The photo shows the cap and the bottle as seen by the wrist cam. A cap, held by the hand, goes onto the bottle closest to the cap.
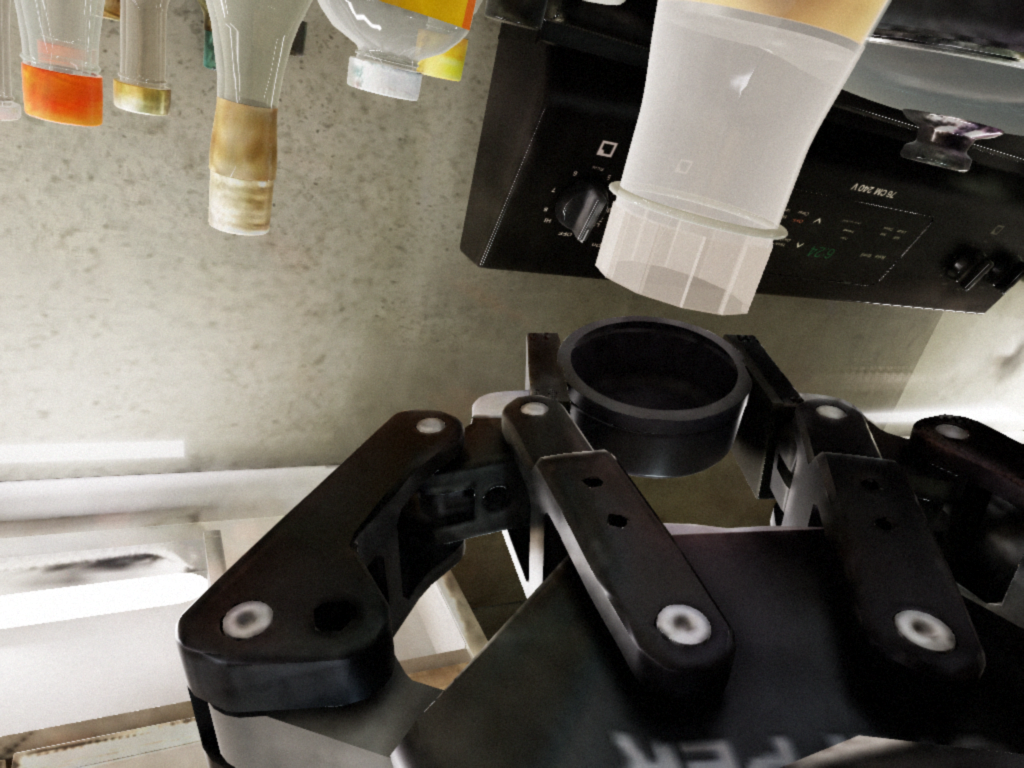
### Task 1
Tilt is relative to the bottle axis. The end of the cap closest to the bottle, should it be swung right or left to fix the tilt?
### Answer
It should be swung right.
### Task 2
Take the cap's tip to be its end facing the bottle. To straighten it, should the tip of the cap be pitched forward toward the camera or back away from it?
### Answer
The tip should be pitched back away from the camera.
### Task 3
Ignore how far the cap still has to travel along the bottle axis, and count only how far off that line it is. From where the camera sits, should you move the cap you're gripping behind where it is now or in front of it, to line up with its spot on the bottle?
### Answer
Behind
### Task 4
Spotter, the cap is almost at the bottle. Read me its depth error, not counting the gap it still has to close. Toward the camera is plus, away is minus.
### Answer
+14.6 mm
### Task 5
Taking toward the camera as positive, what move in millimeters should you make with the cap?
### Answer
-14.6 mm
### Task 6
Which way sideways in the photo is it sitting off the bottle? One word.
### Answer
right
